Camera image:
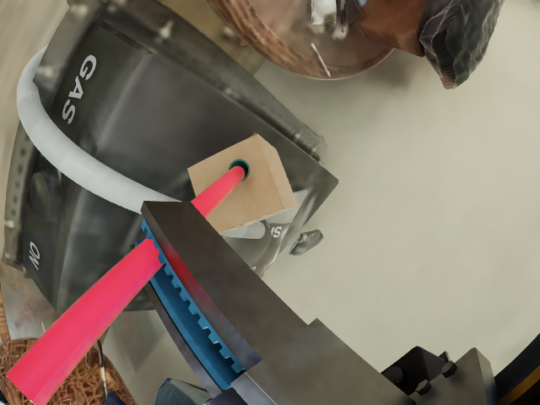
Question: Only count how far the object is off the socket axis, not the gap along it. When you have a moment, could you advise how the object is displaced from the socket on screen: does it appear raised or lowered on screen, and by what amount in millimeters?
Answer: Lowered, 2.3 mm
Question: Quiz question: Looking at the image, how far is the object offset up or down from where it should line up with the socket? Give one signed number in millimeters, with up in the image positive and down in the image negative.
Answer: -2.3 mm
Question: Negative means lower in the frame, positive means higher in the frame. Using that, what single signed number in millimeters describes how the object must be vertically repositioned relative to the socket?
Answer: +2.3 mm
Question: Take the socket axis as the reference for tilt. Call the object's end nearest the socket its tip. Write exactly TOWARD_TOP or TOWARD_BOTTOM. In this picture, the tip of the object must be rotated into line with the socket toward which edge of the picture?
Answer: TOWARD_BOTTOM
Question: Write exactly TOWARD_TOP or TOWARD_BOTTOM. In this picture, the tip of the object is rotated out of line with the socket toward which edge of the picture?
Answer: TOWARD_TOP
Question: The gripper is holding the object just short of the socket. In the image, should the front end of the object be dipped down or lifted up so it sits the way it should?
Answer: down
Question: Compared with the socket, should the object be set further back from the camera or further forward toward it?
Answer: Further back
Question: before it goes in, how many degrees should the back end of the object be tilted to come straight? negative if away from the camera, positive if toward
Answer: -13°
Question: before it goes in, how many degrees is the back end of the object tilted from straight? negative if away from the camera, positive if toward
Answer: +13°
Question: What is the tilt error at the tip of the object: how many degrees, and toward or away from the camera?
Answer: 13° away from the camera
